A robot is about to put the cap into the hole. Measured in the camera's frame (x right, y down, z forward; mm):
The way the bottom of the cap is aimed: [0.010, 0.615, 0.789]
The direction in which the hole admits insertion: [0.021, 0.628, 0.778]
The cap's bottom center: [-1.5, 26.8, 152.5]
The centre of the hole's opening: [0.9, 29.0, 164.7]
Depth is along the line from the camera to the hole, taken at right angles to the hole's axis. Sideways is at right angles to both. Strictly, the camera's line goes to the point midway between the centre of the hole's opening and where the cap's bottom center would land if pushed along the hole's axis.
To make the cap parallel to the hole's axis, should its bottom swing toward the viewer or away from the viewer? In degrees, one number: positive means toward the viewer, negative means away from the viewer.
1.0
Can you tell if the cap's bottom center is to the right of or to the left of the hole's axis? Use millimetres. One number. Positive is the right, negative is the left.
-2.4
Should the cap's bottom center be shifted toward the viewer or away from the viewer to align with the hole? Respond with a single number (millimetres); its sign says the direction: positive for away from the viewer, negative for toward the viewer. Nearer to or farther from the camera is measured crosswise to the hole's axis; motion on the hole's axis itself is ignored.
5.9
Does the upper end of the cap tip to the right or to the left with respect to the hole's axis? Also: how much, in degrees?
0.6° right
